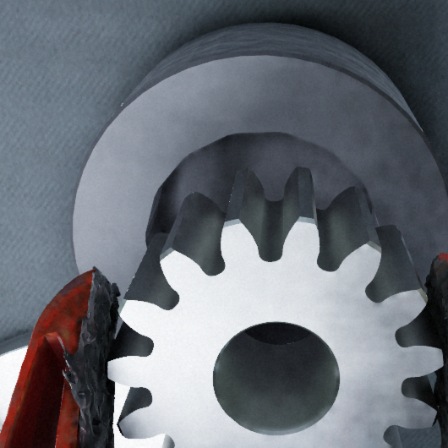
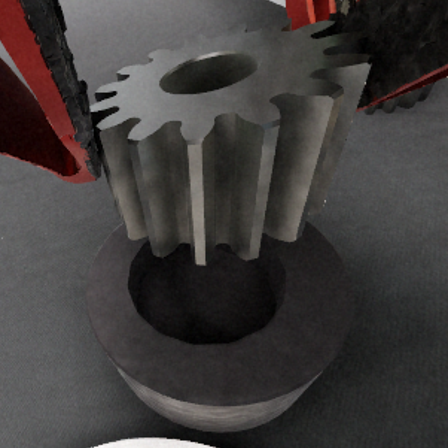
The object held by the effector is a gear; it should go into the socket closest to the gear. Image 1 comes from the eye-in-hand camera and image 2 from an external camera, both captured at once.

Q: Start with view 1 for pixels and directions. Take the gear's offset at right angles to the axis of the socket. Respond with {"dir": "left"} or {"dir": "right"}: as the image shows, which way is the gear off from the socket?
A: {"dir": "right"}

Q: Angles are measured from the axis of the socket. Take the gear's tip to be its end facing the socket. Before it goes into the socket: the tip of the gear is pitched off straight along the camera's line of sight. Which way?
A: Away from the lens

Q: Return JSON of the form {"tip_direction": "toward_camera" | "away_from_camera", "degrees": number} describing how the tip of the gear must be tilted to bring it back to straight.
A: {"tip_direction": "toward_camera", "degrees": 3.3}

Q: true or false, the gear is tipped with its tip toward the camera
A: false

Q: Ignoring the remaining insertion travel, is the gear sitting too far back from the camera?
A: No.

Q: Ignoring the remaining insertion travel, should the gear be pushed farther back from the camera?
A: Yes.
